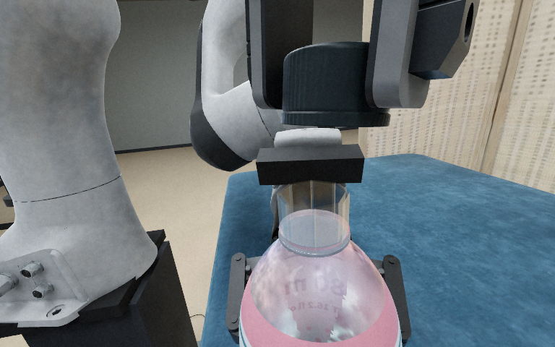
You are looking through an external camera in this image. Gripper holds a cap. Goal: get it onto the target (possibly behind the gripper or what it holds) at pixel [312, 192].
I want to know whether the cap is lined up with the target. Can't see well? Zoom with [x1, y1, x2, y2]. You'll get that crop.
[180, 40, 480, 340]
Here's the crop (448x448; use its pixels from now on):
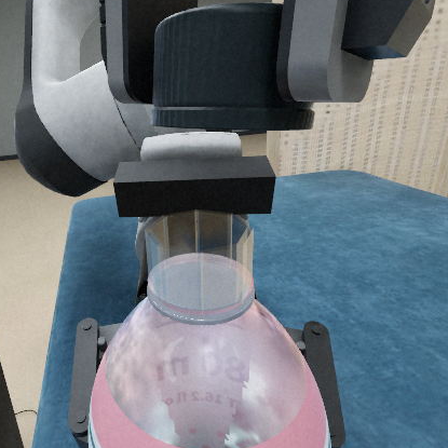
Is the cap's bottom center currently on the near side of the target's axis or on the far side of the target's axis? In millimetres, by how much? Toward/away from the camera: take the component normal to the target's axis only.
Near side, 4.2 mm
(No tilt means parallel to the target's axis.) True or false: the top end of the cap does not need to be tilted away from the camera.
True
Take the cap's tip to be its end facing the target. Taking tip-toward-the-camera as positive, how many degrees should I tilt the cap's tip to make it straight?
-5 degrees
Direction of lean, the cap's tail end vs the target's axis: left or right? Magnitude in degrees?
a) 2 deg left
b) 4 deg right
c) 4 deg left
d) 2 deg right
b
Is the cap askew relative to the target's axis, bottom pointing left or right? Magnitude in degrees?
Left, 4 deg
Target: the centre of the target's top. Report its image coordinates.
(198, 228)
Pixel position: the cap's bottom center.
(227, 126)
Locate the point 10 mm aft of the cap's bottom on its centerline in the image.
(231, 74)
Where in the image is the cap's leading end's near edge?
(232, 130)
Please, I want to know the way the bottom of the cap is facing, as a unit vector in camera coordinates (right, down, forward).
[-0.01, 0.97, 0.25]
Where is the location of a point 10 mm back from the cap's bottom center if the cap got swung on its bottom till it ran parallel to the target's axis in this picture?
(227, 73)
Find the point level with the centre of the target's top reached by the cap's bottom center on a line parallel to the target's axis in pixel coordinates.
(227, 235)
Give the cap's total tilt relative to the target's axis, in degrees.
7 deg
